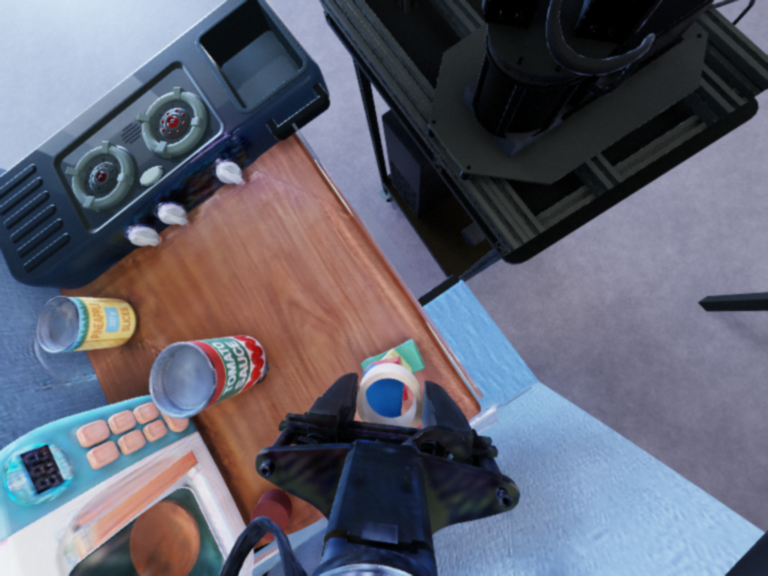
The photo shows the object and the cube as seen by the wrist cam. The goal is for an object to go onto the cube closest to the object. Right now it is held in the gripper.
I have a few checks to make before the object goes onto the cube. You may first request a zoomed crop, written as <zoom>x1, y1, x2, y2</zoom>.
<zoom>340, 330, 450, 440</zoom>
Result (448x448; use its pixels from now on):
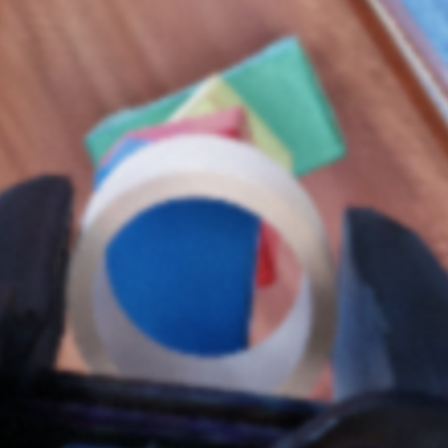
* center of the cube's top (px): (168, 272)
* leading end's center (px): (204, 258)
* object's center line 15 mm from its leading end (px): (201, 305)
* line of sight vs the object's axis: 26 degrees
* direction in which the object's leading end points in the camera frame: [0.05, -0.04, 1.00]
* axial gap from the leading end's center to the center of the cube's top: 6.7 mm
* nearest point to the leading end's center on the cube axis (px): (163, 285)
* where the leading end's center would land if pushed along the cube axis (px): (207, 245)

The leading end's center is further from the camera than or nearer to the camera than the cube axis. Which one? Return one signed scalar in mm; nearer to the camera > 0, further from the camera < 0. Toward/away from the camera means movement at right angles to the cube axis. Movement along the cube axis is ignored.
6.5
